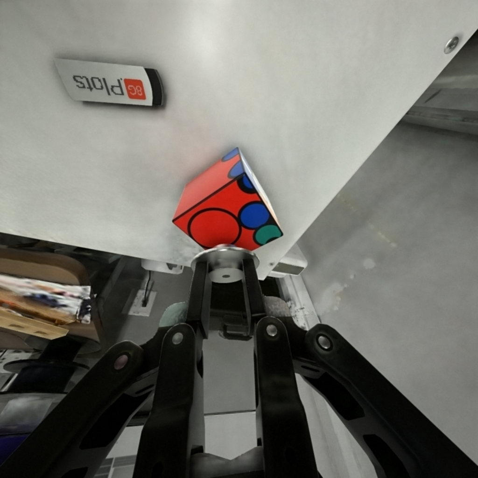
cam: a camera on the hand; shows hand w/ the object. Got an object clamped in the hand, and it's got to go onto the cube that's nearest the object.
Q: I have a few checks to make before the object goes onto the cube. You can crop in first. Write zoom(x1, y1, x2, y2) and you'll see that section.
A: zoom(120, 120, 330, 330)
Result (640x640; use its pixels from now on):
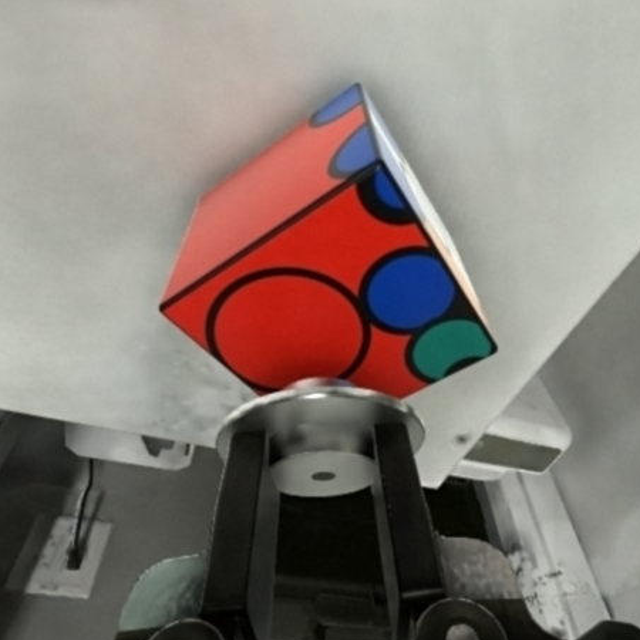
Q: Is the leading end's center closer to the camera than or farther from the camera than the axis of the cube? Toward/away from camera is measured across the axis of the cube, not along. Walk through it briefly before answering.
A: Leading end at (320,400), cube at (339,333)
Gap along the axis ≈ 9.9 mm
Pushed straight on, it lands at (320,370)
Its miss has a component of 35.6 px farther from the camera
Scale that way ≈ 3.24 px/mm
Offset = 35.6 / 3.24 = 11.0 mm
Final answer: farther
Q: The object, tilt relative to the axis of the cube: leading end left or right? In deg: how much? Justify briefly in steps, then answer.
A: Leading end at (320,400)
10 mm back along its center line: (322,440)
If it were straight, that would be at (321,434)
The difference has a component of 0.2 px right
At about 4.7 px/mm, that's 0.2 / 4.7 = 0.0 mm
Its tail end leans asin(0.0 / 10) = 0° that way
Final answer: 0°
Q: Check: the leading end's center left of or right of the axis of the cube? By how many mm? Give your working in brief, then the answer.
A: Leading end at (320,400), cube at (339,333)
Gap along the axis ≈ 9.9 mm
Pushed straight on, it lands at (320,370)
Its miss has a component of 21.5 px left
Scale that way ≈ 4.28 px/mm
Offset = 21.5 / 4.28 = 5.0 mm
Final answer: left, 5.0 mm
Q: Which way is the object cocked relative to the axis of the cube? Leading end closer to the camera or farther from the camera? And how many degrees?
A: closer, 14°
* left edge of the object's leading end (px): (276,402)
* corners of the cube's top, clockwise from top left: (154,311), (381,158), (501,353), (313,445)
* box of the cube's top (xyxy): [154, 158, 501, 445]
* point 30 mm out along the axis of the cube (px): (347,436)
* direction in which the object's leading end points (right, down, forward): [-0.08, -0.83, 0.56]
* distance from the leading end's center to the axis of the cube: 12.1 mm
